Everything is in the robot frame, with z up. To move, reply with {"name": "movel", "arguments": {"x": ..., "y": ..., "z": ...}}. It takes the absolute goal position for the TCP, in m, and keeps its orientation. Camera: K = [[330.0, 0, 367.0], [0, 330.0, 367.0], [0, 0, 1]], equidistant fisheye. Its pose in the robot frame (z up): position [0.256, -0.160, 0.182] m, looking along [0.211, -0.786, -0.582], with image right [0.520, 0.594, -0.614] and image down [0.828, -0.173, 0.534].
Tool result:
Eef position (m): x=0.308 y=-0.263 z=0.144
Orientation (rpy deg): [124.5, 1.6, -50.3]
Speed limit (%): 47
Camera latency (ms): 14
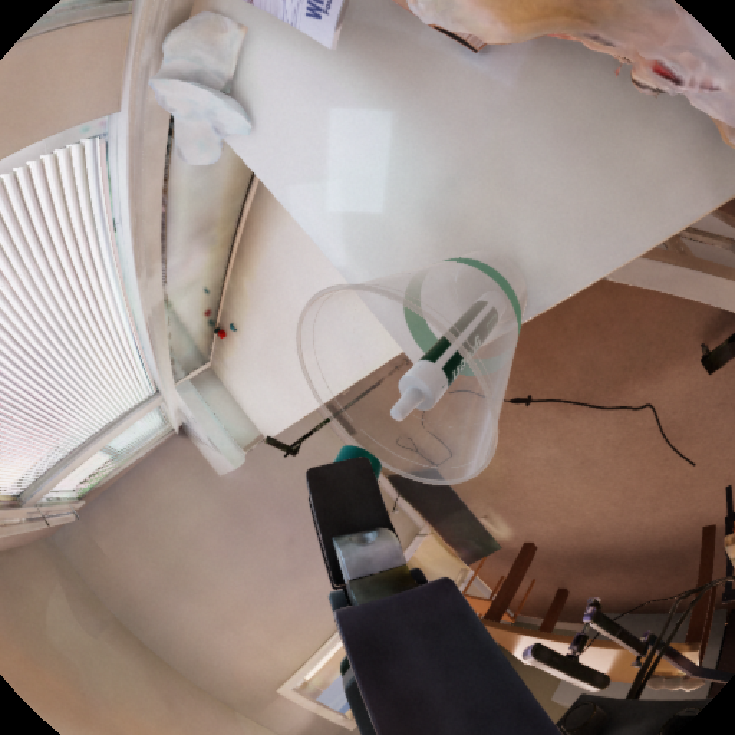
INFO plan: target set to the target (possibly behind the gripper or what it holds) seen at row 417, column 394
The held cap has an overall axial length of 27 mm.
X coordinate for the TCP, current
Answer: 0.308 m
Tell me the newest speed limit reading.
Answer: 47%
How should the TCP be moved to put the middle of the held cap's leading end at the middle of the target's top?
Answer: {"name": "movel", "arguments": {"x": 0.304, "y": -0.257, "z": 0.125}}
